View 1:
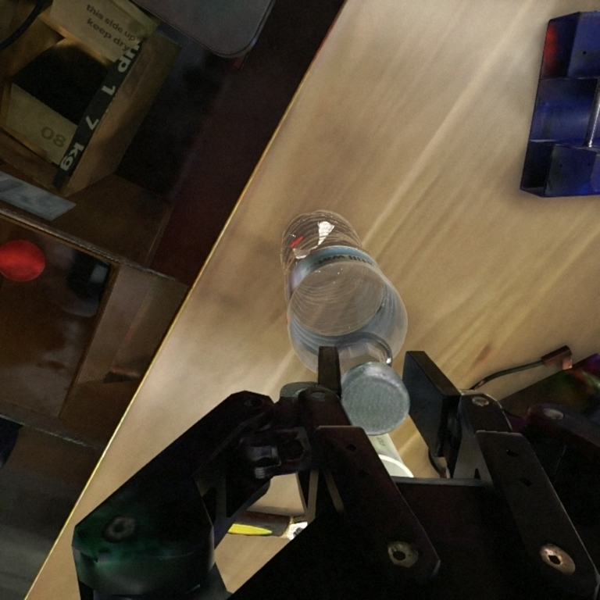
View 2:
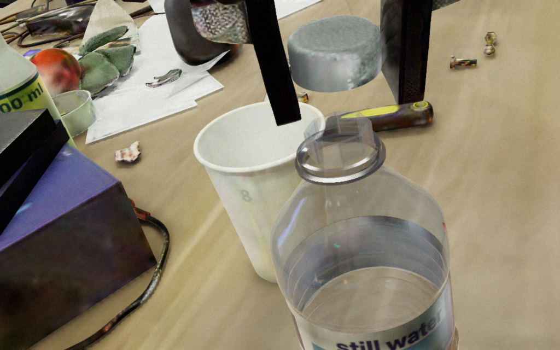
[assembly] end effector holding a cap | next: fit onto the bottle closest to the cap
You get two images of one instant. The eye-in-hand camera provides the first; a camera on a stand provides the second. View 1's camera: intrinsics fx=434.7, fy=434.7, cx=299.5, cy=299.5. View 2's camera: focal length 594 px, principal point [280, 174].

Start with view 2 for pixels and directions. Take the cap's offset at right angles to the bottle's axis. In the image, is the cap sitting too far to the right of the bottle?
Yes
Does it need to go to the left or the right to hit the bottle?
left
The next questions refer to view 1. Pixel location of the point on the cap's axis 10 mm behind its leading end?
[375, 407]
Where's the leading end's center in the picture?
[370, 392]
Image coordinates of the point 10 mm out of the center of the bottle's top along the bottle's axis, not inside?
[368, 386]
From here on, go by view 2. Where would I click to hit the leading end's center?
[336, 69]
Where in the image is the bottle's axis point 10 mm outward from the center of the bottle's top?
[331, 98]
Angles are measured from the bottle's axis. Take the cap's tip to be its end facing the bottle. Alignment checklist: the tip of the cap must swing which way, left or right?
right
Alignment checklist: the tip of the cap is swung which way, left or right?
left
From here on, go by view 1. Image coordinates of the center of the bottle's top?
[364, 372]
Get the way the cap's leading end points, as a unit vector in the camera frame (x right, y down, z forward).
[-0.02, -0.36, 0.93]
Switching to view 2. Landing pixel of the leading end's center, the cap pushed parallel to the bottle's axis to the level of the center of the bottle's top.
[348, 134]
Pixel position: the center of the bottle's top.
[336, 127]
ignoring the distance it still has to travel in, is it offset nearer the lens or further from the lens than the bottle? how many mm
nearer the lens, 5.8 mm
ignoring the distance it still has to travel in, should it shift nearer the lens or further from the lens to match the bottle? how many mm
further from the lens, 5.8 mm
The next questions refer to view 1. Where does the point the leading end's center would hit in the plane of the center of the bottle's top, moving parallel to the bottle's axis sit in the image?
[360, 360]
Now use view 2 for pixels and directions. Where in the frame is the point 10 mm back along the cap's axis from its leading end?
[332, 36]
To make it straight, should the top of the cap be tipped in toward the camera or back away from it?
It should be tipped 3.6 degrees back away from the camera.
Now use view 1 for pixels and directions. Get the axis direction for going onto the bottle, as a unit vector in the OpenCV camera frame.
[-0.06, -0.42, 0.91]
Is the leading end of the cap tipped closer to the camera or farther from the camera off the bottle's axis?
Farther
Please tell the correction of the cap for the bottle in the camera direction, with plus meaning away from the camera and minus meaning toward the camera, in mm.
+6.5 mm
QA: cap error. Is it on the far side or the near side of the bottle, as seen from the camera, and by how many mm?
Near side, 6.5 mm
